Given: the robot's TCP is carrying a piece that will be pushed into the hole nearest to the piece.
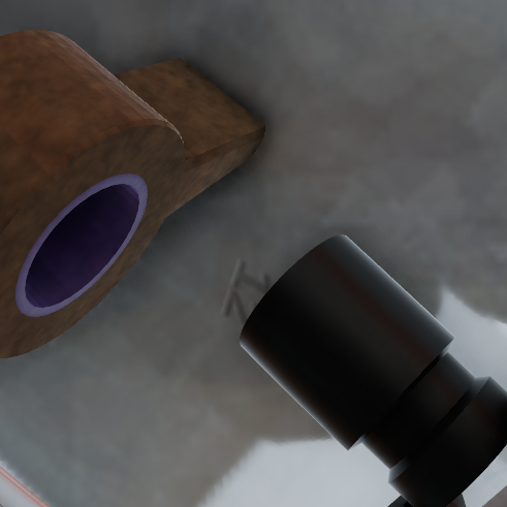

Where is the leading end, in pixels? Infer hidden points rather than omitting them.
(294, 291)
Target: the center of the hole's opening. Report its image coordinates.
(83, 247)
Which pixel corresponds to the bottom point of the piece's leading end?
(241, 346)
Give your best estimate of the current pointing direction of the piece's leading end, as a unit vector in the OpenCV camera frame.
[-0.73, -0.68, 0.12]
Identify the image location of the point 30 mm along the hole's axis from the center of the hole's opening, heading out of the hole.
(261, 409)
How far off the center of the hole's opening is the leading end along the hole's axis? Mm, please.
23.6 mm
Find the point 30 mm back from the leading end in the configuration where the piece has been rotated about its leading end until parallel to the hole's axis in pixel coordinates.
(482, 447)
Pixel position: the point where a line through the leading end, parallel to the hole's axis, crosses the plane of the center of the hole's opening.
(158, 174)
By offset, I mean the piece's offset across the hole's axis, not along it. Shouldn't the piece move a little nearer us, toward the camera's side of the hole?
Yes
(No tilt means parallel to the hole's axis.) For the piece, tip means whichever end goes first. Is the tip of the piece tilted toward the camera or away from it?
away
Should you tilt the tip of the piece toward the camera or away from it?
toward
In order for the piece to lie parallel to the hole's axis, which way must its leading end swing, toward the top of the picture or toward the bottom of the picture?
Down
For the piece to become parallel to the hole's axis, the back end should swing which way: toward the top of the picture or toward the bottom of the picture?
Up
